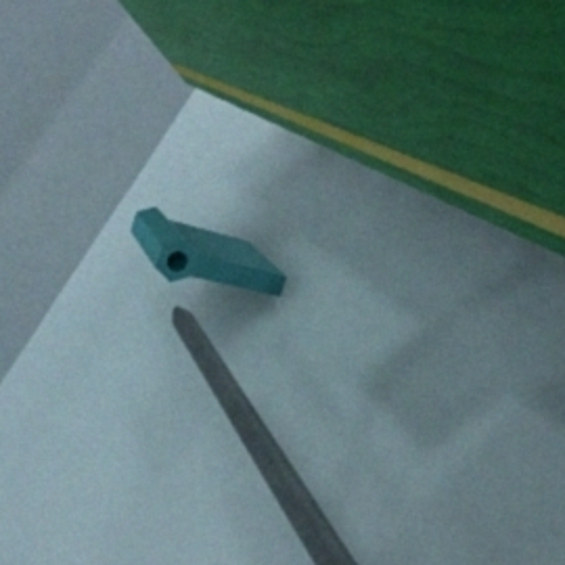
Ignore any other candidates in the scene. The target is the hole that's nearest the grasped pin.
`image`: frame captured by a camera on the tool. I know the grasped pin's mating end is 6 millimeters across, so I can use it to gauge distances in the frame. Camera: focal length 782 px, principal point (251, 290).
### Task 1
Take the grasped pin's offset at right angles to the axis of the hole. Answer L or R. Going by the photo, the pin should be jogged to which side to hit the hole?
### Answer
R

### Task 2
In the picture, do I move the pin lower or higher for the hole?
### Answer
Move it higher in the picture.

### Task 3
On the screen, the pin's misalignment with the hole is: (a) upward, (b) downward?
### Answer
(b) downward

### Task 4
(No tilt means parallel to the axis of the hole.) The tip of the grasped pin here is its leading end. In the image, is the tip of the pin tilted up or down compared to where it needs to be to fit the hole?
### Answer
up

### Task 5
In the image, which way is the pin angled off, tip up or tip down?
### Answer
Tip up

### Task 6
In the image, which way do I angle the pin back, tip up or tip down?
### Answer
Tip down
